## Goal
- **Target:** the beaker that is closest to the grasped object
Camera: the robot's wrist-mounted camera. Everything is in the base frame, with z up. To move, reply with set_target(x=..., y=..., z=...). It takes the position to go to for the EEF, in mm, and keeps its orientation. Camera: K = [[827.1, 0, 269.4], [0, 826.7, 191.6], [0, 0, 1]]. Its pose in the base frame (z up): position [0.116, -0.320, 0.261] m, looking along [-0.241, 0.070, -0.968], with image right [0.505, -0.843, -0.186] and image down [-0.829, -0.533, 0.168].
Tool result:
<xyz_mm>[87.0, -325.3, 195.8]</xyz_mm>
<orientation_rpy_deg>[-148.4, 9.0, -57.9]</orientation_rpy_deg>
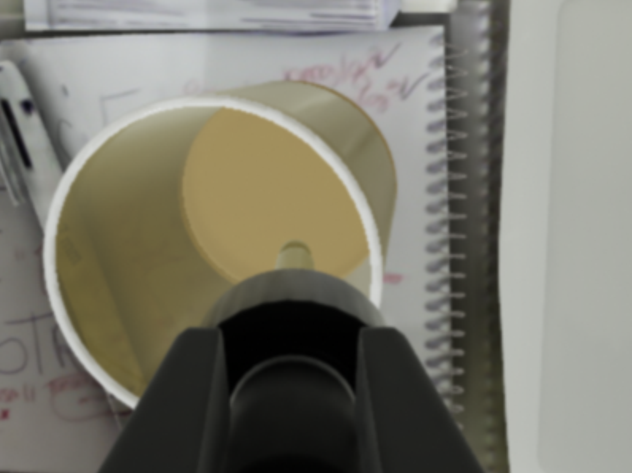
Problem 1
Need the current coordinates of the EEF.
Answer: [87.0, -325.3, 195.8]

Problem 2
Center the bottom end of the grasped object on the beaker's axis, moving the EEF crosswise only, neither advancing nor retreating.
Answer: set_target(x=74.2, y=-312.7, z=195.8)
